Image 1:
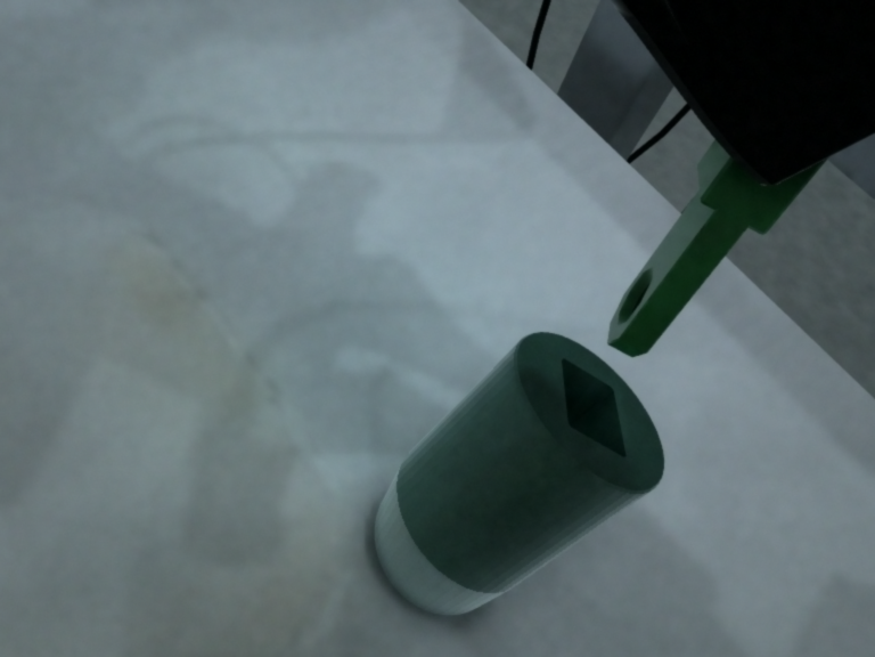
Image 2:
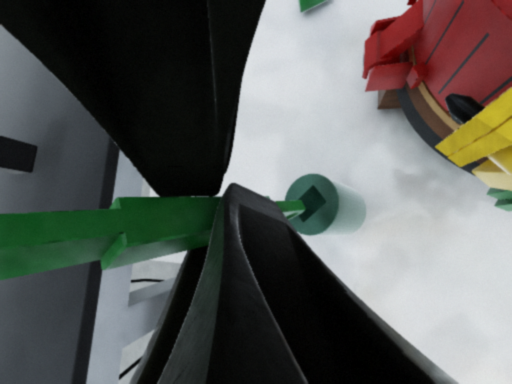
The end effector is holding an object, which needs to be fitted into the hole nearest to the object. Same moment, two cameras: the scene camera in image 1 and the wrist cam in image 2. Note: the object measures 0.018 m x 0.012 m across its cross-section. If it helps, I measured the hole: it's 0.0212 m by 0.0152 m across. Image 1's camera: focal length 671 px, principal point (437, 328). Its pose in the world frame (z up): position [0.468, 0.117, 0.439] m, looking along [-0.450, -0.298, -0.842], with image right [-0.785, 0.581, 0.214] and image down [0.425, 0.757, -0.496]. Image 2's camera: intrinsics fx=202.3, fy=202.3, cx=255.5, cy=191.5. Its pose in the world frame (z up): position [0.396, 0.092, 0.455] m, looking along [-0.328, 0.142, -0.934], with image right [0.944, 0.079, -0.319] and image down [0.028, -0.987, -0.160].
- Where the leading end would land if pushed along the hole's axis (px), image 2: (308, 213)
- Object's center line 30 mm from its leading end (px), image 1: (713, 219)
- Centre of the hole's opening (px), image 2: (308, 203)
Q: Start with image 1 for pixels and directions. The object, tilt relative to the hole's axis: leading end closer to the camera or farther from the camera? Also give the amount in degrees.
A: Farther, 7°
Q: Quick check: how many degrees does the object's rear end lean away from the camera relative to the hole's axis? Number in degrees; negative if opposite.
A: -7
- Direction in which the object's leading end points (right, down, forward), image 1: [-0.38, 0.72, 0.59]
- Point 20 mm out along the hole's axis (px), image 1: (662, 346)
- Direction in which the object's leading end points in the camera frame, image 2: [0.63, 0.01, 0.78]
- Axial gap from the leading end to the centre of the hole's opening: 15 mm
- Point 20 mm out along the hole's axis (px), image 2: (289, 199)
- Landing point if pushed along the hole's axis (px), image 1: (572, 383)
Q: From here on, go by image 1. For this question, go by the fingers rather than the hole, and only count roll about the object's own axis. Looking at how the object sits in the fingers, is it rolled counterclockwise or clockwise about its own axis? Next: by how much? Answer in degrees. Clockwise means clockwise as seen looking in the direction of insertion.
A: Clockwise, 16°
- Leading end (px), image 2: (295, 211)
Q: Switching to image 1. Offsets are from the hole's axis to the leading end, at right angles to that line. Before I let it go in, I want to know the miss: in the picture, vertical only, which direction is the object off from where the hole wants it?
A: Up
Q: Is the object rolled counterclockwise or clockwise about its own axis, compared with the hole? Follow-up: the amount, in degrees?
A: Clockwise, 13°
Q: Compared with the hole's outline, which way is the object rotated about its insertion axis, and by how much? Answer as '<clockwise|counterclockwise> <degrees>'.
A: clockwise 13
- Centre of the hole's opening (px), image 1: (592, 405)
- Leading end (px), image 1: (621, 340)
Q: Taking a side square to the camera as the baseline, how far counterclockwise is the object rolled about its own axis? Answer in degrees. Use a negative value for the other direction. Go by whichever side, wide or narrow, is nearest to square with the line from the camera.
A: 15
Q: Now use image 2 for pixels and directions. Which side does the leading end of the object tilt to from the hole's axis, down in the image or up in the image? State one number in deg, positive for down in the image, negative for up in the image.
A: -7
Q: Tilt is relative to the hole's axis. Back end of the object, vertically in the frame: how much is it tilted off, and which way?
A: 7°, down
